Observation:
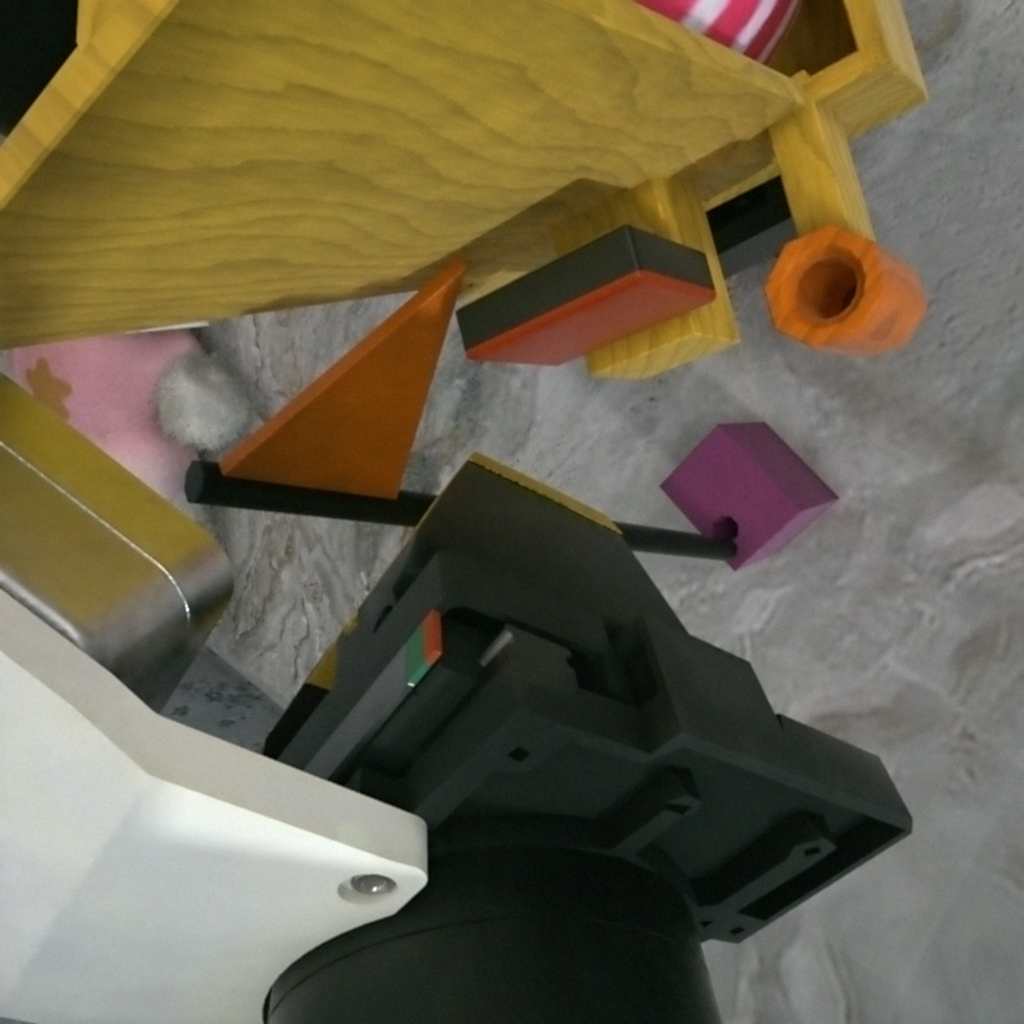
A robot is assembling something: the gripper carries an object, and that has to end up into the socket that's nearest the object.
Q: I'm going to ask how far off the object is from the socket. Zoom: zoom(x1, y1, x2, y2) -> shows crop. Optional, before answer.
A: zoom(650, 510, 760, 620)
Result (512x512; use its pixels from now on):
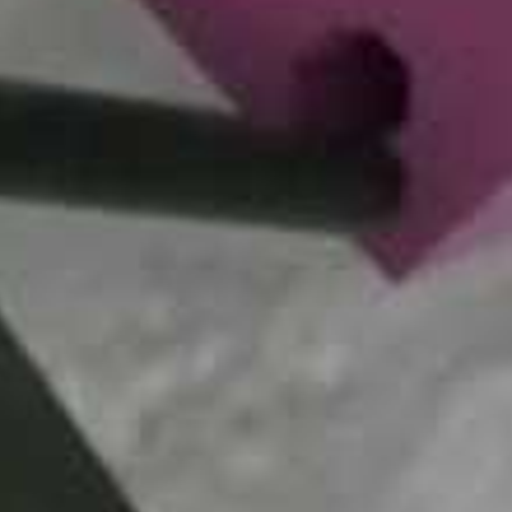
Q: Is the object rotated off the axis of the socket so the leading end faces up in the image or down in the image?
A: down
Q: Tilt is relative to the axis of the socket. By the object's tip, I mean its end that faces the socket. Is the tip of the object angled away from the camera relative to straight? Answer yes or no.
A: no
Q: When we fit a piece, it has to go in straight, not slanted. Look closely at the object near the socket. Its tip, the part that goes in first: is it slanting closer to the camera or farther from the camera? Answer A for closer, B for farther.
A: A
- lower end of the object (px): (369, 186)
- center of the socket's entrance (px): (351, 90)
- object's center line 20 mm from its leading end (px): (226, 168)
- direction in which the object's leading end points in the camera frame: [0.70, 0.10, 0.71]
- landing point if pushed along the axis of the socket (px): (374, 184)
